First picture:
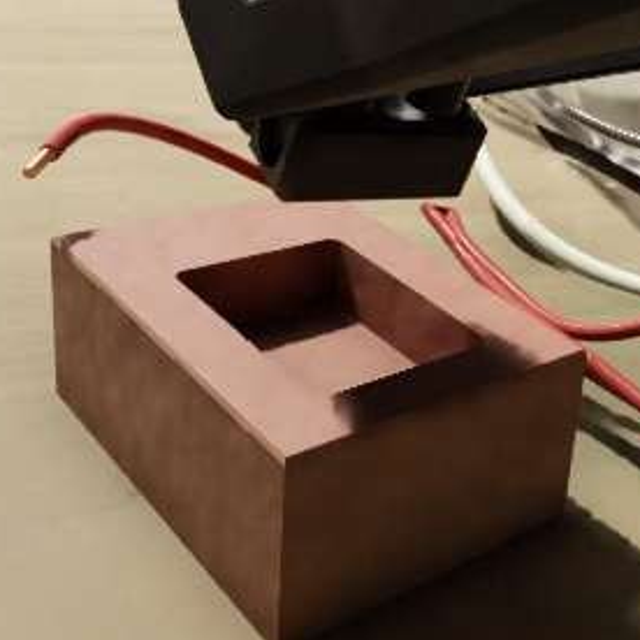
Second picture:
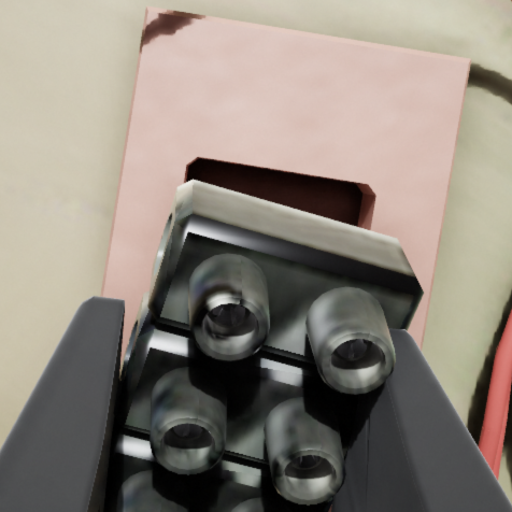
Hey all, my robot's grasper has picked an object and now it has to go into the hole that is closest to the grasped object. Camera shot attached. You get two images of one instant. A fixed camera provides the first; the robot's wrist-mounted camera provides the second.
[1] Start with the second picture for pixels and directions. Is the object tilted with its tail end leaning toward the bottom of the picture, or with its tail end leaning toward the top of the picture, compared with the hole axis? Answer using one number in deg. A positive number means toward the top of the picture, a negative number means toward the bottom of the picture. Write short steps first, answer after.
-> Leading end at [240, 352]
10 mm back along its center line: [245, 413]
If it were straight, that would be at [244, 376]
The difference has a component of 39.0 px toward the bottom of the picture
At about 11.87 px/mm, that's 39.0 / 11.87 = 3.3 mm
Its tail end leans asin(3.3 / 10) = 19° that way, so its leading end points toward the top of the picture
Answer: -19

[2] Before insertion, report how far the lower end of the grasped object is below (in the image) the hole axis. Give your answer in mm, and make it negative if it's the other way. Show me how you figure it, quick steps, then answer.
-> Leading end at [240, 352], hole at [260, 306]
Gap along the axis ≈ 24.7 mm
Pushed straight in, it lands at [234, 312]
Its miss has a component of 5.8 px toward the bottom of the picture
Scale that way ≈ 8.25 px/mm
Offset = 5.8 / 8.25 = 0.7 mm
Answer: +0.7

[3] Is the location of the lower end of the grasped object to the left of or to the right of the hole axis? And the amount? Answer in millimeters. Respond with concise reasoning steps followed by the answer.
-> Leading end at [240, 352], hole at [260, 306]
Gap along the axis ≈ 24.7 mm
Pushed straight in, it lands at [234, 312]
Its miss has a component of 25.8 px left
Scale that way ≈ 8.29 px/mm
Offset = 25.8 / 8.29 = 3.1 mm
Answer: Left, 3.1 mm

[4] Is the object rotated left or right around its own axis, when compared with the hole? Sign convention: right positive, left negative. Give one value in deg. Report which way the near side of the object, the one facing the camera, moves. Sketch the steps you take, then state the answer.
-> Across its leading end, its midline runs from [132, 323] to [345, 381]
Matched to the hole, that would run from [129, 337] to [350, 367]
So it's rolled about 8° right
Answer: +8
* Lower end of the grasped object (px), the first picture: [319, 115]
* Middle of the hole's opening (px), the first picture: [327, 306]
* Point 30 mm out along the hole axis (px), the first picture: [340, 63]
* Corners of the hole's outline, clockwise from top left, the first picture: [169, 273], [335, 237], [490, 341], [316, 399]
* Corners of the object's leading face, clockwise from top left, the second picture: [181, 171], [406, 236], [292, 508], [90, 458]
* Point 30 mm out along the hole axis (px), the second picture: [277, 356]
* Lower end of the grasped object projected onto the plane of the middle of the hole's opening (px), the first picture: [310, 316]

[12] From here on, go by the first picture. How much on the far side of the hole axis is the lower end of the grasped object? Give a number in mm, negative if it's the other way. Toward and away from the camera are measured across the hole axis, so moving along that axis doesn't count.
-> -2.6

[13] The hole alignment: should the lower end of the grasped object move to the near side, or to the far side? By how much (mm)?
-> Far side, 2.6 mm
